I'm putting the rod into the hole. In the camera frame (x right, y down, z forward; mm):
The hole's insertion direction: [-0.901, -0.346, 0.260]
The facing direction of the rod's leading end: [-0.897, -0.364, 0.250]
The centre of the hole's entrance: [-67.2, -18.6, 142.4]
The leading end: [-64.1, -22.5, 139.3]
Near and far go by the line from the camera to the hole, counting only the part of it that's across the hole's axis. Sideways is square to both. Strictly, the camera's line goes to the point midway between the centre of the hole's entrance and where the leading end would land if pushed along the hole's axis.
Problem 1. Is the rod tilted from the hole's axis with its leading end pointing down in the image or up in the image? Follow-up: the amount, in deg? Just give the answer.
up, 1°

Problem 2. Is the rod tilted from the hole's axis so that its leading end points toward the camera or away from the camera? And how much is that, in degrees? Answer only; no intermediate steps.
toward, 1°

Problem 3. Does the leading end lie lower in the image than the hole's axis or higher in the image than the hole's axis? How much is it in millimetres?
higher, 4.7 mm

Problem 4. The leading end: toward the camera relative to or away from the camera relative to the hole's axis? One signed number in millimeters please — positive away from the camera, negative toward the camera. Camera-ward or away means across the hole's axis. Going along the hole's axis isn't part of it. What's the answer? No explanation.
-2.8
